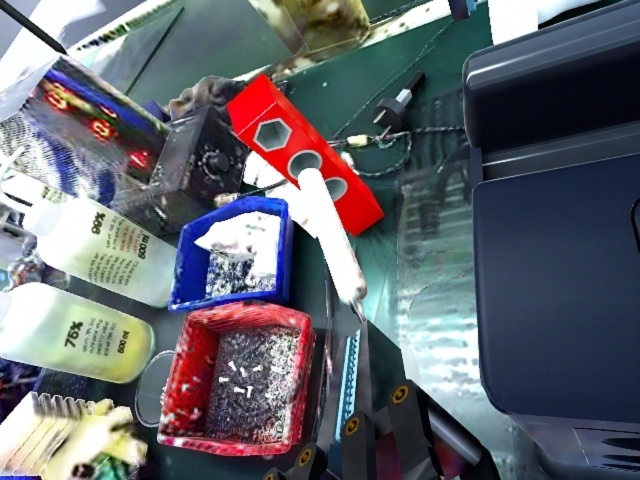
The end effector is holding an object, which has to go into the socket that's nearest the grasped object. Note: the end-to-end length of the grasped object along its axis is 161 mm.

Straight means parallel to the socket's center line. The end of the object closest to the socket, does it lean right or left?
It leans right.
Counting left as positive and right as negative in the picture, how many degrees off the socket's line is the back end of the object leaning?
1.6°
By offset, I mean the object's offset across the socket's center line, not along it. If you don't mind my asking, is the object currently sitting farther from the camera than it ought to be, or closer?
closer
